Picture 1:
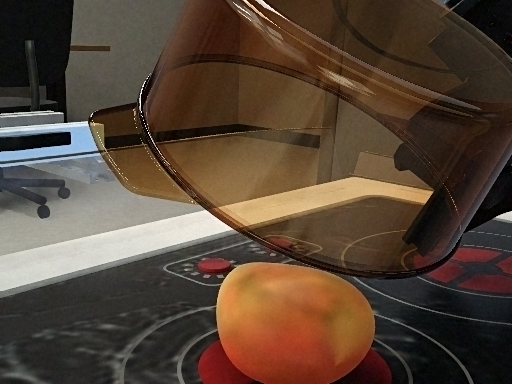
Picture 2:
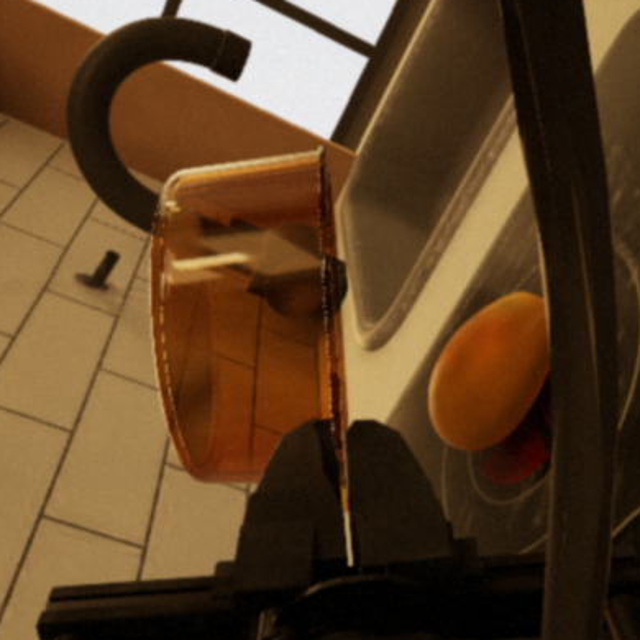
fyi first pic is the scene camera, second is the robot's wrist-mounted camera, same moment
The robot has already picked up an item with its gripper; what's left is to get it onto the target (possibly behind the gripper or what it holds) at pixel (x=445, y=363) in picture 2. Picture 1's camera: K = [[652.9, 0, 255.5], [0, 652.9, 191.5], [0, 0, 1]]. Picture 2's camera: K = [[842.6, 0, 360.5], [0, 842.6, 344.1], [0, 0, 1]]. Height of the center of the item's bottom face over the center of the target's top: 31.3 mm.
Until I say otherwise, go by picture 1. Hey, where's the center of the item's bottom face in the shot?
(305, 152)
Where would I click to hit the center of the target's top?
(300, 273)
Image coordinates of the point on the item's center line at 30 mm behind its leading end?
(361, 45)
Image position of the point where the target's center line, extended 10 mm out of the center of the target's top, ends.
(302, 236)
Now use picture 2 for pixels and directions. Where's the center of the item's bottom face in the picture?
(338, 317)
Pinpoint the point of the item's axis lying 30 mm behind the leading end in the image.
(219, 326)
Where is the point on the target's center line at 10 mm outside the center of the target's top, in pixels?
(412, 349)
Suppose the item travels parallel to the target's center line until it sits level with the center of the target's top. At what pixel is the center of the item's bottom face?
(446, 362)
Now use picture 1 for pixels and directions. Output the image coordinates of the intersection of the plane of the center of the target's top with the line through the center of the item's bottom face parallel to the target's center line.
(299, 272)
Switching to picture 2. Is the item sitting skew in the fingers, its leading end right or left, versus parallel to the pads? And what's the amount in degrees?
Right, 90°
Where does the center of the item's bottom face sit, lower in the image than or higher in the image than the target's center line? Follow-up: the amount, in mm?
0 mm
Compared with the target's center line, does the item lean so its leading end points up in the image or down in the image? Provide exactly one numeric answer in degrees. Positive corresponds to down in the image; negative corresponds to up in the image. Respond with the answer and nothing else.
-26
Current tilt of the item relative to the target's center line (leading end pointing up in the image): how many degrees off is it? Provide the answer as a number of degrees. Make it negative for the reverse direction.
26
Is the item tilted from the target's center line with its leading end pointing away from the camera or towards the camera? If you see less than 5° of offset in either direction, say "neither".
Towards
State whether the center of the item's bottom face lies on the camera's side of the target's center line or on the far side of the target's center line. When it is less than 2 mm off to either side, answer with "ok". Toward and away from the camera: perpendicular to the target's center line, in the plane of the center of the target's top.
ok
